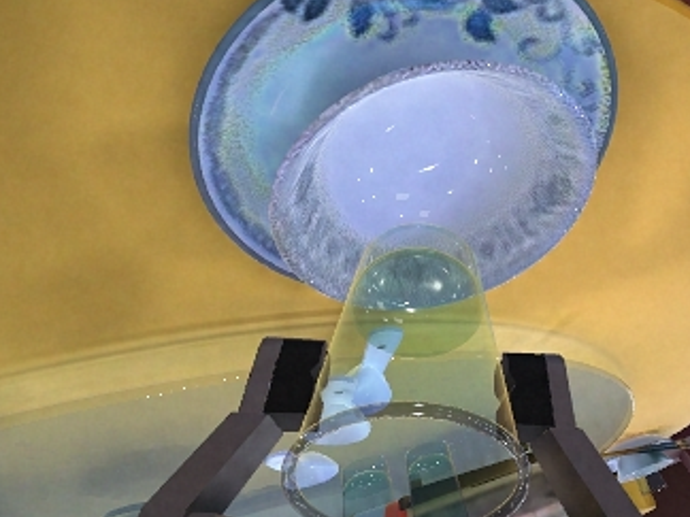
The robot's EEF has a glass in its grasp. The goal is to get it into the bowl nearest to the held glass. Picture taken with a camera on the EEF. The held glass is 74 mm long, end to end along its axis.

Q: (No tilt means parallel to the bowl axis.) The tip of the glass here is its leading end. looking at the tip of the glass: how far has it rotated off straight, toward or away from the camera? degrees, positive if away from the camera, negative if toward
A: +18°
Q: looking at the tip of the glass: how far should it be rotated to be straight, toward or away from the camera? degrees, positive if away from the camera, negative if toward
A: -18°
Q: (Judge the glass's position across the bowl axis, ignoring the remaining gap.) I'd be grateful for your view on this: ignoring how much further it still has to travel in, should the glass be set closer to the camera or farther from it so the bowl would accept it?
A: closer
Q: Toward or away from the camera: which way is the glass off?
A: Away from the camera
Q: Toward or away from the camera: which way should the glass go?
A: Toward the camera
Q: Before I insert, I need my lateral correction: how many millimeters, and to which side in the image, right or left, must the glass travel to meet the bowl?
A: 14.7 mm, right
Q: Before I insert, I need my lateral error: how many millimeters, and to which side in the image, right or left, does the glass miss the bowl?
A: 14.7 mm, left
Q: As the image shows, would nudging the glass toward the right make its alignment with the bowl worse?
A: No
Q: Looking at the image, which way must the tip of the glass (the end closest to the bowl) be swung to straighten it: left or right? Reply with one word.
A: left
